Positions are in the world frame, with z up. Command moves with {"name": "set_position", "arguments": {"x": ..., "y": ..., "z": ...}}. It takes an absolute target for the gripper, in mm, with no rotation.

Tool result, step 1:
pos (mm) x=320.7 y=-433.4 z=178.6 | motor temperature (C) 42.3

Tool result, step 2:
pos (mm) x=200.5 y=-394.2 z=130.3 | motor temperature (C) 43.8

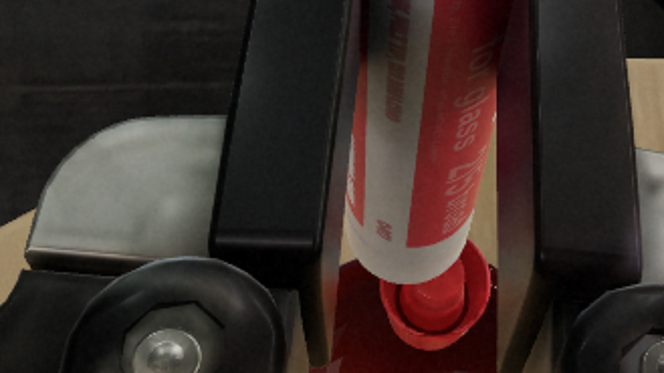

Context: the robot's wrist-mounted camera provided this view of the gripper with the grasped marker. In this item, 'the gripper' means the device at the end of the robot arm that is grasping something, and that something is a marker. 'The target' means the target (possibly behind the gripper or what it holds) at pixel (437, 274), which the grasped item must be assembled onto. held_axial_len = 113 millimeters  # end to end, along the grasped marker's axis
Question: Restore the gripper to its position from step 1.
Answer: {"name": "set_position", "arguments": {"x": 320.7, "y": -433.4, "z": 178.6}}
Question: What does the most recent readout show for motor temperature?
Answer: 43.8 C
